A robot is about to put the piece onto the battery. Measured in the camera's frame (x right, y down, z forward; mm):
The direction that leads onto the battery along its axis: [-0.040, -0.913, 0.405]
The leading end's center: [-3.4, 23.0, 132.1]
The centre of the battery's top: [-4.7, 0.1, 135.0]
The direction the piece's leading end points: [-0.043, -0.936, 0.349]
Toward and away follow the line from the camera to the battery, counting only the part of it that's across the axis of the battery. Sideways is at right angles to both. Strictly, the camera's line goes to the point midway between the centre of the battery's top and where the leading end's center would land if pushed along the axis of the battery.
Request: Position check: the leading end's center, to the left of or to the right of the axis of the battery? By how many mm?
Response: Right, 0.5 mm
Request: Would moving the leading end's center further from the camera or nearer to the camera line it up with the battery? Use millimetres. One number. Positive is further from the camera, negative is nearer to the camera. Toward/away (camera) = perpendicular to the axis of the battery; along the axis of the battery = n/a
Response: -6.6
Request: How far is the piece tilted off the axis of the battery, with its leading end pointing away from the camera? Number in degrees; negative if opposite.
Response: -3
